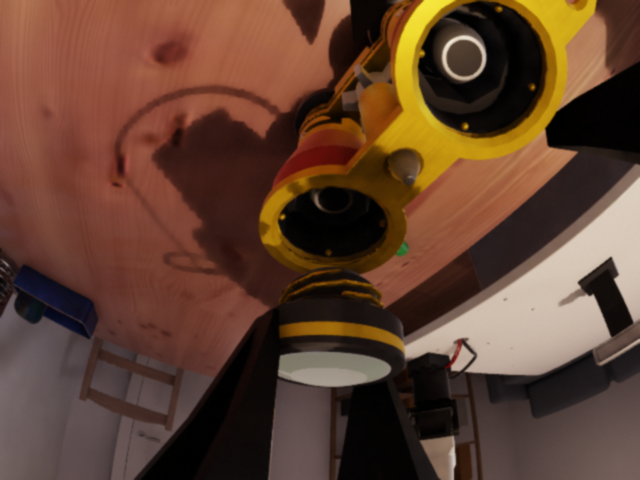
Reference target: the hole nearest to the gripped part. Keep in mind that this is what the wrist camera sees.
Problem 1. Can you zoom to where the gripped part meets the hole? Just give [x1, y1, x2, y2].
[180, 110, 520, 450]
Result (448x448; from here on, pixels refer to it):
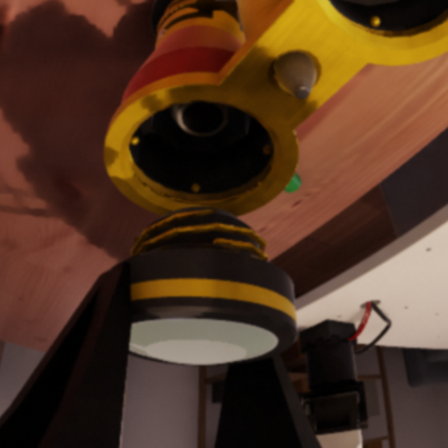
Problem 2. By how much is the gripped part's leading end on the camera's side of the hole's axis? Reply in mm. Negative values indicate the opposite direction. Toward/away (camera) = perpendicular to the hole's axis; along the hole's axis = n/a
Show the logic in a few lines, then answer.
Leading end at (200, 232), hole at (201, 165)
Gap along the axis ≈ 8.1 mm
Pushed straight in, it lands at (200, 211)
Its miss has a component of 45.5 px away from the camera
Scale that way ≈ 2.16 px/mm
Offset = 45.5 / 2.16 = 21.1 mm
=> -21.1
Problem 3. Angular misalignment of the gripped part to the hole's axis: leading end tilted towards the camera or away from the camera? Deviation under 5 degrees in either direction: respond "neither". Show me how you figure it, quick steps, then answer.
Leading end at (200, 232)
30 mm back along its center line: (196, 327)
If it were straight, that would be at (199, 327)
The difference has a component of 0.2 px away from the camera
At about 1.2 px/mm, that's 0.2 / 1.2 = 0.2 mm
Its tail end leans asin(0.2 / 30) = 0° that way
=> neither
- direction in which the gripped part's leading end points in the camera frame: [0.05, -0.74, 0.67]
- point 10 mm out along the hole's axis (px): (201, 194)
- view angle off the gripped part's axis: 57 degrees
